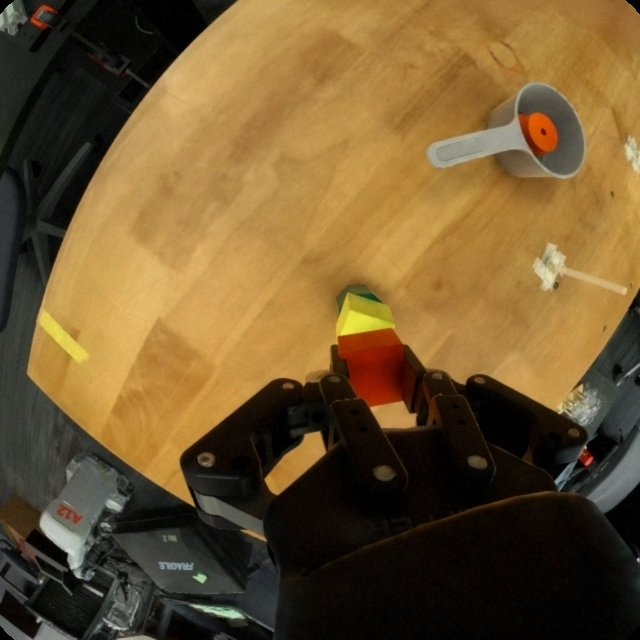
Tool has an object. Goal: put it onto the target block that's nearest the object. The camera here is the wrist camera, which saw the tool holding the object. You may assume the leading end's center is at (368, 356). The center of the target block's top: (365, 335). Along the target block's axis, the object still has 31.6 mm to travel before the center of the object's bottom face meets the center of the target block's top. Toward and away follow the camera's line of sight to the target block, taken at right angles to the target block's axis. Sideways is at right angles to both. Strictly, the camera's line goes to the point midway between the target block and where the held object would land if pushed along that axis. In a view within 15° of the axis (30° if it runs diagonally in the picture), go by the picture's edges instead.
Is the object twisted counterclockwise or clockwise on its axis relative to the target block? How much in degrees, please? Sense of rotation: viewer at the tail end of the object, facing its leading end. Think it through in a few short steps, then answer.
Across its leading end, its midline runs from (340, 361) to (395, 352)
Matched to the target block, that would run from (341, 349) to (393, 363)
So it's rolled about 27° counterclockwise
Answer: counterclockwise, 27°
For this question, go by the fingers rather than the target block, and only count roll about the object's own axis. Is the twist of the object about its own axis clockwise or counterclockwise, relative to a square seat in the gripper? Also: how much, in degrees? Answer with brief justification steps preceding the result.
Across its leading end, its midline runs from (340, 361) to (395, 352)
Square in the fingers, that would run from (340, 356) to (395, 356)
So it's rolled about 9° counterclockwise
Answer: counterclockwise, 9°
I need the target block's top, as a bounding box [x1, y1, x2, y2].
[335, 309, 396, 360]
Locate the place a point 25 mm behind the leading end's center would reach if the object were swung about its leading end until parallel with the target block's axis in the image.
(376, 376)
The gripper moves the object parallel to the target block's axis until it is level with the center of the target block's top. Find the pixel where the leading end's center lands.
(360, 337)
